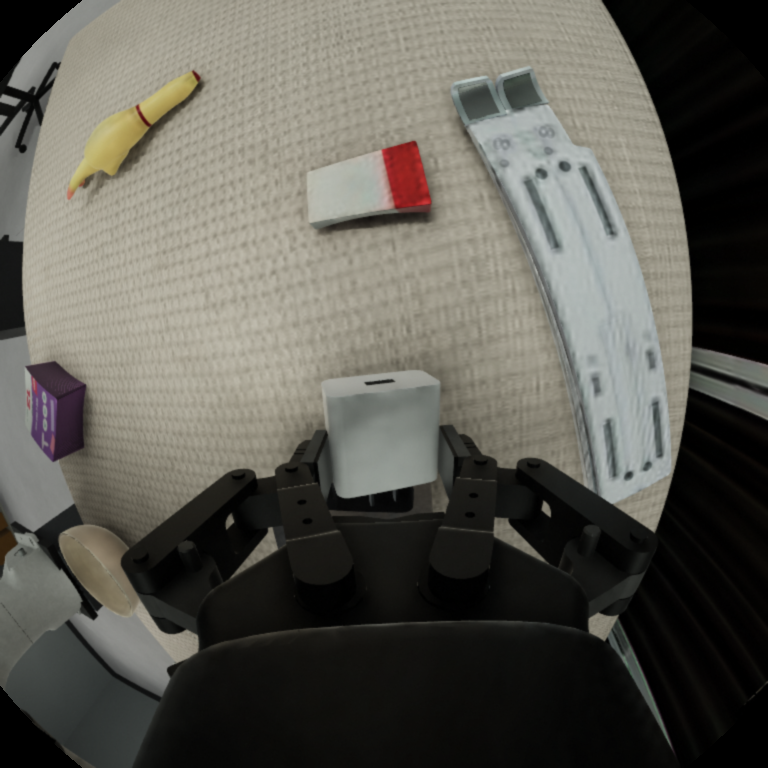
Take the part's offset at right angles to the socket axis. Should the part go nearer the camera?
No
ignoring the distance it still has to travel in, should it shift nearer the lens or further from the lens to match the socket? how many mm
further from the lens, 7.9 mm
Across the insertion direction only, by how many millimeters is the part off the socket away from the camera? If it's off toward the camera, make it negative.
-7.9 mm
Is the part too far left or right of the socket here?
right
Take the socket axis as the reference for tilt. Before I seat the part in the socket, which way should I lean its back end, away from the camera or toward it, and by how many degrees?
Away from the camera, by 3.8 degrees.
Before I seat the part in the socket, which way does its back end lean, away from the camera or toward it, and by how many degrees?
Toward the camera, by 3.8 degrees.
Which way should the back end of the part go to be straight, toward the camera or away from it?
Away from the camera, by 3.8°.
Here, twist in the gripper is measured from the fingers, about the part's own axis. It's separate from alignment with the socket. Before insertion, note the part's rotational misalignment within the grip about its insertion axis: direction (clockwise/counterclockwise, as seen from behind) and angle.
Counterclockwise, 15.2°
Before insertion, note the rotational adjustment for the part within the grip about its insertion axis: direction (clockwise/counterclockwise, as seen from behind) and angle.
Clockwise, 15.2°
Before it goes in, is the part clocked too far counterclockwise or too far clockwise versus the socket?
counterclockwise
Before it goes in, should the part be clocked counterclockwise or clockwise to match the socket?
clockwise
